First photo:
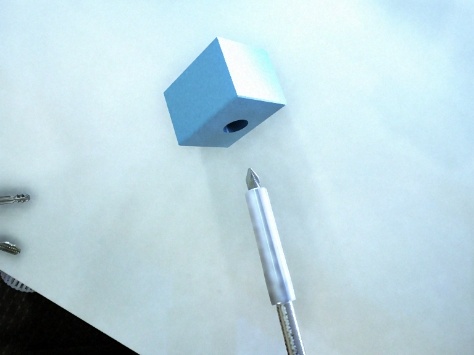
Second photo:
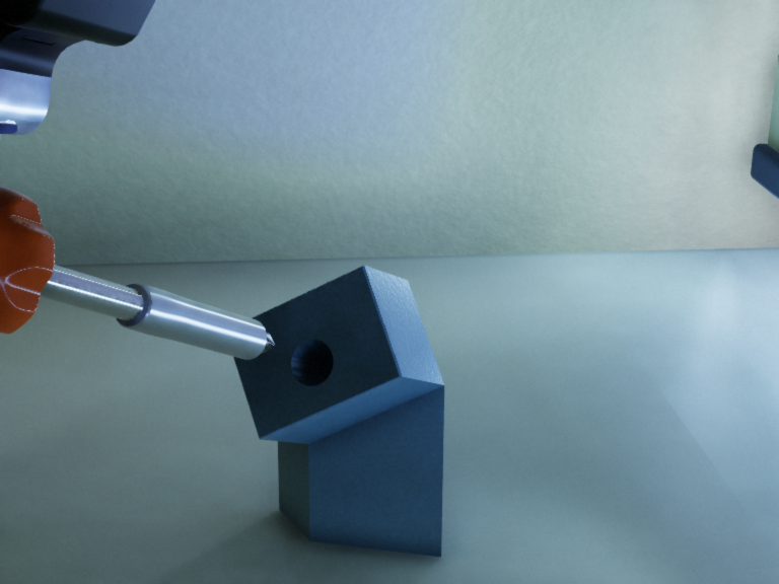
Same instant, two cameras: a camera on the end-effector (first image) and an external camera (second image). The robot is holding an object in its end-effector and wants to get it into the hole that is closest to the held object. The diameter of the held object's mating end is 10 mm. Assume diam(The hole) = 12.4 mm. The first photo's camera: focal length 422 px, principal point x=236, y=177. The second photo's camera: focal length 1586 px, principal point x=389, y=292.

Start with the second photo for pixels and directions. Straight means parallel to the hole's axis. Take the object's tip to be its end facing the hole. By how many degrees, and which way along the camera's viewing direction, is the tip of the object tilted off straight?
3.9° toward the camera
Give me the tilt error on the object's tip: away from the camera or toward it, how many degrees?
Toward the camera, 3.9°
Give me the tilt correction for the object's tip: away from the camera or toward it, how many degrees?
Away from the camera, 3.9°
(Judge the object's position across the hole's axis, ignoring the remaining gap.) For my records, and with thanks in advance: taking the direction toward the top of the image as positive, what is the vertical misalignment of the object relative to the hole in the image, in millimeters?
+2.1 mm
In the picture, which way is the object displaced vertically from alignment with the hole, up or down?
Up
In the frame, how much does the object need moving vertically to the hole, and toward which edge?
2.1 mm, toward the bottom edge
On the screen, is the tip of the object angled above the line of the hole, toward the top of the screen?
No
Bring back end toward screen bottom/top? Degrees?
Toward screen bottom, 2.4°
